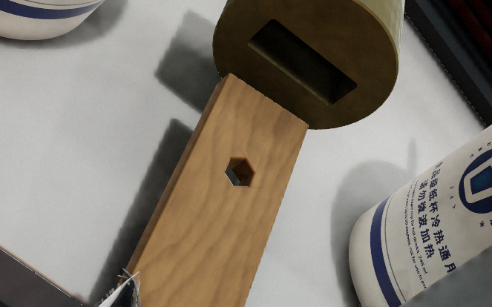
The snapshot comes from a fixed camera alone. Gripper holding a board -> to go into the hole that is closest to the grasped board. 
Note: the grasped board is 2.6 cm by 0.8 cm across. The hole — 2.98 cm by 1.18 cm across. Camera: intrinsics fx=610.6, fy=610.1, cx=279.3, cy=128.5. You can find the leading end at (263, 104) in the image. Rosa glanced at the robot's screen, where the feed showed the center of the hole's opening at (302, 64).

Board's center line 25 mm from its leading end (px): (231, 180)
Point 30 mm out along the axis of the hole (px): (281, 147)
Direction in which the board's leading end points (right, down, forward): [0.30, -0.77, 0.57]
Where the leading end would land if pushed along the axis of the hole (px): (269, 83)
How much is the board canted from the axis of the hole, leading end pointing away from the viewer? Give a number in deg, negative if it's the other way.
-8
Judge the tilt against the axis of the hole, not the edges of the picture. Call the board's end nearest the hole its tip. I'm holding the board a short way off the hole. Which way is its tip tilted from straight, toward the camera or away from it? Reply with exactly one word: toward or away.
toward
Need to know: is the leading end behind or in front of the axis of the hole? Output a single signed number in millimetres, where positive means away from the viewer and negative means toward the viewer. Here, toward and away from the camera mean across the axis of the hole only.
10.0
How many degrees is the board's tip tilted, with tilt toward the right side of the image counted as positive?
5°
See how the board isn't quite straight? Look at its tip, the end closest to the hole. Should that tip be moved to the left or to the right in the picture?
Left
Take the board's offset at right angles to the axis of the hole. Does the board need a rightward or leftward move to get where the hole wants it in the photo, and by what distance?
Rightward, 7.1 mm
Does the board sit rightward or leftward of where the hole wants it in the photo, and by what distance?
Leftward, 7.1 mm
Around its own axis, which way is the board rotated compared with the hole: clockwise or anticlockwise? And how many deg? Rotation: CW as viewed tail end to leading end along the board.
4 degrees anticlockwise
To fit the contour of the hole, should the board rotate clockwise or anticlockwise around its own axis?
Clockwise
